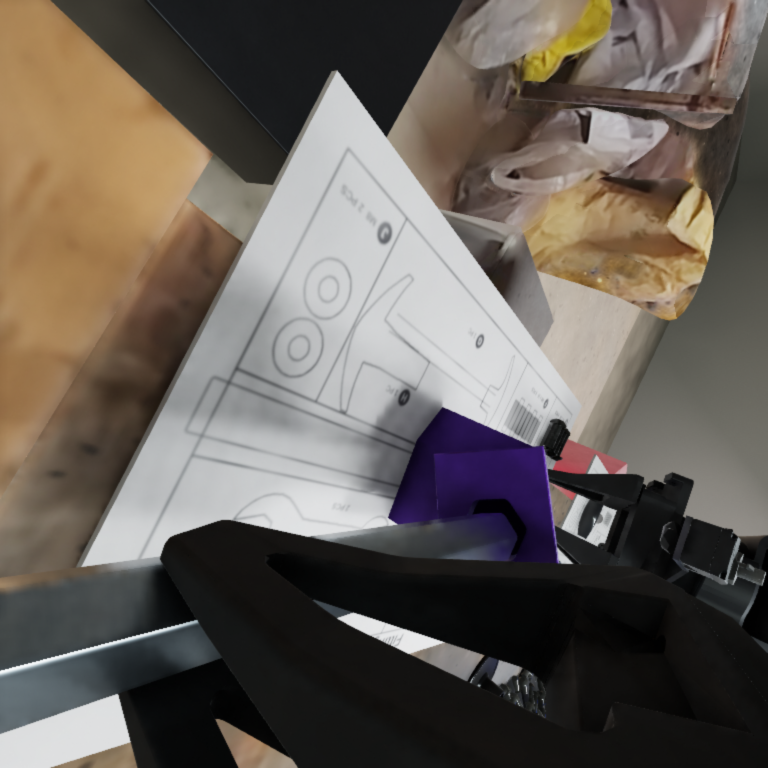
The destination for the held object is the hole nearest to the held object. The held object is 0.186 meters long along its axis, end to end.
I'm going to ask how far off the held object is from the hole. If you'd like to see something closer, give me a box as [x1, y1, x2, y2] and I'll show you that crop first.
[380, 440, 600, 660]
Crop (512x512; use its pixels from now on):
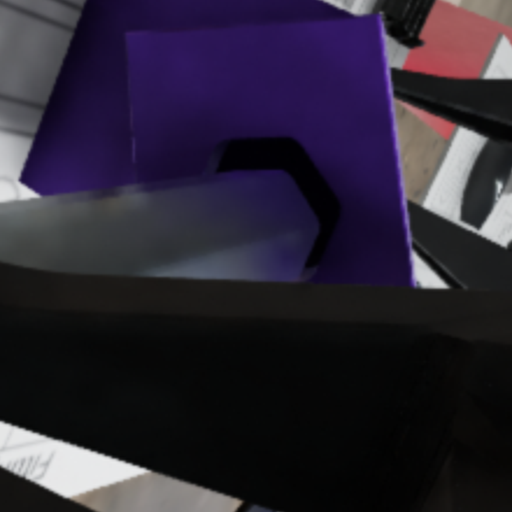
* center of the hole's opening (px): (263, 208)
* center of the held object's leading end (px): (265, 223)
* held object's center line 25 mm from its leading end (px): (189, 241)
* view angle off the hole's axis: 9.1°
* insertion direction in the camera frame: [0.34, 0.19, 0.92]
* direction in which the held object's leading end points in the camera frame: [0.61, 0.16, 0.78]
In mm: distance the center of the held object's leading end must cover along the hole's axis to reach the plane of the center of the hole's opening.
Hard to tell when looking along the axis: probably 0 to 14 mm. A side view would settle it.
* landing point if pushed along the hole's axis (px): (267, 221)
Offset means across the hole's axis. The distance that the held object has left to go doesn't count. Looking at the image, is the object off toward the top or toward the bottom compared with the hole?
It's off toward the bottom of the image.
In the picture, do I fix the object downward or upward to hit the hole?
Fix it upward in the picture.
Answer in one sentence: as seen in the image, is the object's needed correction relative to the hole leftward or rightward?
Its needed correction is leftward.
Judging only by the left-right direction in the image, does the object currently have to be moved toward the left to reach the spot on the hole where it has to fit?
Yes
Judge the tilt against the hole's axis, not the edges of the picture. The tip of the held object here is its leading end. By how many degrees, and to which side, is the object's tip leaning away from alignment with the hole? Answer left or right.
17.6 degrees, right
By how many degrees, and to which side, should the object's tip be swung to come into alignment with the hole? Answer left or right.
17.6 degrees, left
